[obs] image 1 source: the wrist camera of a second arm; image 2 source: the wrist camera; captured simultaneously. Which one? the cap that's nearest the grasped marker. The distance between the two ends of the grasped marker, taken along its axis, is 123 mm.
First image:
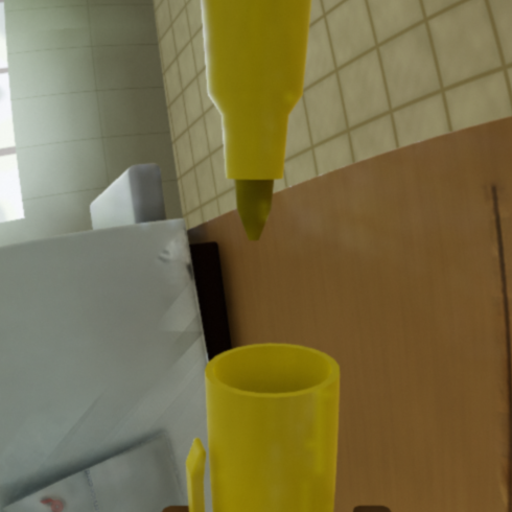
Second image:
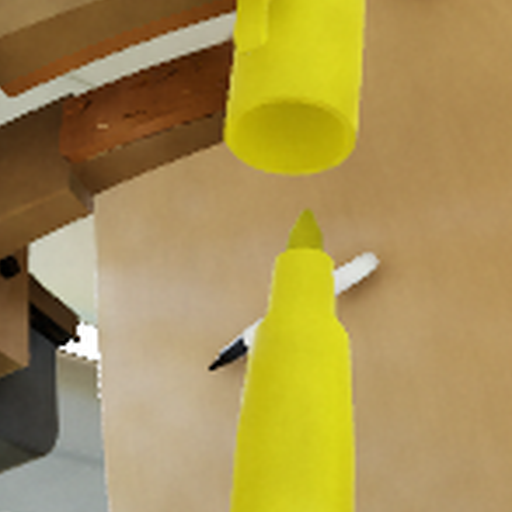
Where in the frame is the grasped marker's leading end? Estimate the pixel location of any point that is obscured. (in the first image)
(253, 239)
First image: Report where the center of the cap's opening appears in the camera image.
(272, 367)
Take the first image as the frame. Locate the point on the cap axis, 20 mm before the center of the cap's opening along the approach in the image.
(270, 158)
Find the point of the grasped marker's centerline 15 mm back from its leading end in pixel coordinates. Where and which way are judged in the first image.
(255, 83)
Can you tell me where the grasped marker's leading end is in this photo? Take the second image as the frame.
(307, 211)
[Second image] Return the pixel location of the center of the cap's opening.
(290, 137)
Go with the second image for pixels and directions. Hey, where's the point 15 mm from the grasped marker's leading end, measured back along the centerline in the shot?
(299, 348)
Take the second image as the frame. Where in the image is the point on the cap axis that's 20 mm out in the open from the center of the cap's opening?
(275, 290)
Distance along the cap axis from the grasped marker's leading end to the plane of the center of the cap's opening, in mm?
12 mm
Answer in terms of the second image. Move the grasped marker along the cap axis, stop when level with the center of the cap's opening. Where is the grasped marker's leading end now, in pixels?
(314, 123)
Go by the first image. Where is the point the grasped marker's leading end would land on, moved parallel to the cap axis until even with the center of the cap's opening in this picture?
(256, 356)
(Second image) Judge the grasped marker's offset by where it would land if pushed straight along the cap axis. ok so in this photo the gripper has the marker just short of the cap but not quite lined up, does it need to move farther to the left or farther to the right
farther to the left
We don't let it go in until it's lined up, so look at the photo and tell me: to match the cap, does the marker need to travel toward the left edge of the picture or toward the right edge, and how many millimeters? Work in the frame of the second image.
Toward the left edge, 2 mm
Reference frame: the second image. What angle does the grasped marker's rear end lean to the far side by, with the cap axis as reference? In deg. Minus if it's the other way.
1
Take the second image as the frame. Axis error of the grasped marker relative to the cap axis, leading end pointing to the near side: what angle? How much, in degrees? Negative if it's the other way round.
1
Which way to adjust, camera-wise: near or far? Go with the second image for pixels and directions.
Far.
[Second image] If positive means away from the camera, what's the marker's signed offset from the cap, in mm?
-2 mm
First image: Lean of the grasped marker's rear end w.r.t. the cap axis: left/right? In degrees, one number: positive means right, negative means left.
2
